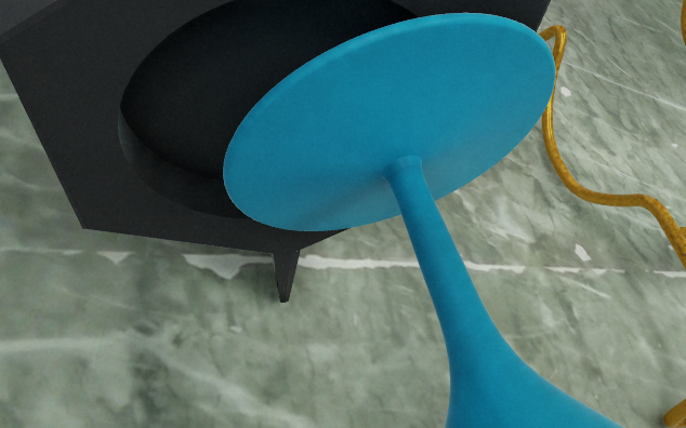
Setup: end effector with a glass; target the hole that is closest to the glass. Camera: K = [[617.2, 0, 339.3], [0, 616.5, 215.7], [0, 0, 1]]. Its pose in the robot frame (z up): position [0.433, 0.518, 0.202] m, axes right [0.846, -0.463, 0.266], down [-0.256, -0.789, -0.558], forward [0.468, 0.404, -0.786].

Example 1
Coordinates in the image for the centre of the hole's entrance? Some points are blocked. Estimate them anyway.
x=292, y=127

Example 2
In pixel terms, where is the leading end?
x=389, y=139

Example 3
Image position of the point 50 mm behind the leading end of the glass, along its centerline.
x=476, y=350

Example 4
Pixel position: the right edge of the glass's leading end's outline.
x=549, y=82

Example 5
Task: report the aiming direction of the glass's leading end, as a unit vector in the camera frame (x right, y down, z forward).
[-0.30, -0.86, 0.41]

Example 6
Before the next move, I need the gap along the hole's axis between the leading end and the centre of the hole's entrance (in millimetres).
11.3 mm

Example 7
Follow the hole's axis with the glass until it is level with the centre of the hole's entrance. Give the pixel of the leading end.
x=377, y=102

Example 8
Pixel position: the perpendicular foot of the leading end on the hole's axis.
x=302, y=165

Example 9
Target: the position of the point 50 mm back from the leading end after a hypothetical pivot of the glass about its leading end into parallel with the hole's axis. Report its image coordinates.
x=462, y=347

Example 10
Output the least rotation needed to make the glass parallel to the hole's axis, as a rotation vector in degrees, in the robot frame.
[-4, 1, -6]

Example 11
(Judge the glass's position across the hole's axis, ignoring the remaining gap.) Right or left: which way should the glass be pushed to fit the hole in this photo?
It should be pushed to the left.

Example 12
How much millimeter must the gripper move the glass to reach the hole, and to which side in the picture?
20.6 mm to the left

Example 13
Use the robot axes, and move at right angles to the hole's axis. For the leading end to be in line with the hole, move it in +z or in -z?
-z

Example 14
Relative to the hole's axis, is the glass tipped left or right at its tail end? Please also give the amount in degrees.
right, 3°

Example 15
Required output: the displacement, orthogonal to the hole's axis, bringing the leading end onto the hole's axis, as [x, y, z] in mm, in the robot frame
[-17.9, 4.9, -8.9]

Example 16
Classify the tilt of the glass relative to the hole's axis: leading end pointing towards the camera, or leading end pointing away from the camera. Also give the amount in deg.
towards, 7°

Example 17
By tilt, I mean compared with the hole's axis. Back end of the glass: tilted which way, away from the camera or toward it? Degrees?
Away from the camera, 7°
